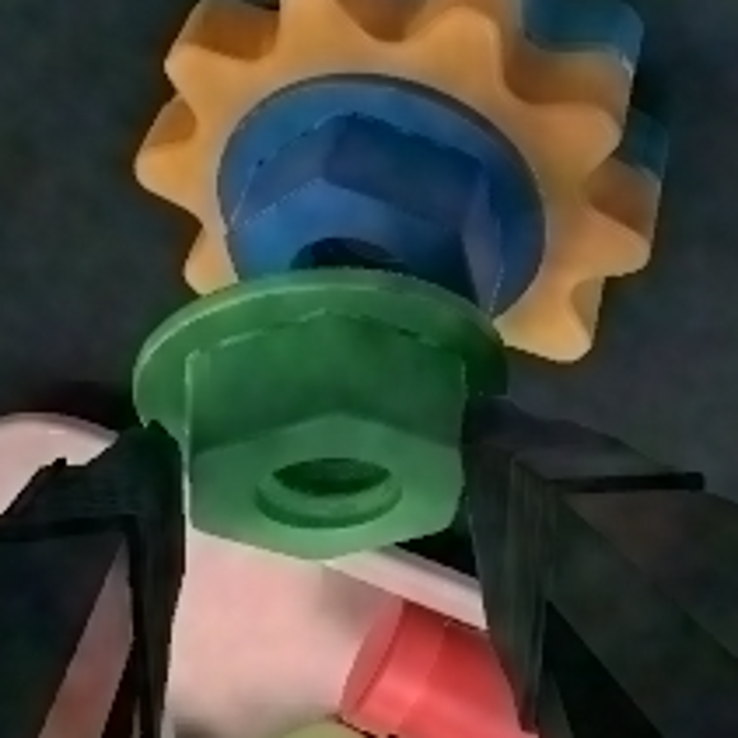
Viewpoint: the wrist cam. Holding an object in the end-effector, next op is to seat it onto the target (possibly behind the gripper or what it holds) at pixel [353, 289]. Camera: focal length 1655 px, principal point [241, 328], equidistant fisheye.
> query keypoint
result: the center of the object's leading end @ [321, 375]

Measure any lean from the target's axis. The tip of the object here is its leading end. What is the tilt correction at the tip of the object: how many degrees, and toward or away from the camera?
6° away from the camera

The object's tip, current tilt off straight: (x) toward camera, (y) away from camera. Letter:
x

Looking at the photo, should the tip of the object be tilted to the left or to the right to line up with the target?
To the right.

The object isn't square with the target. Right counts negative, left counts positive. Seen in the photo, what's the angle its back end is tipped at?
-20°
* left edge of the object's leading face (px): [134, 363]
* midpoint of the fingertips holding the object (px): [313, 435]
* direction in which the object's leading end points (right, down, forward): [-0.02, -0.82, 0.56]
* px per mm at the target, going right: 10.3

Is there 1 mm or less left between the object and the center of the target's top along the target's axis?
no
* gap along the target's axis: 12.1 mm
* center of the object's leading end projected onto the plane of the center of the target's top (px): [353, 287]
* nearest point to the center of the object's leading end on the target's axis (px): [320, 378]
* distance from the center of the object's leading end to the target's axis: 0.4 mm
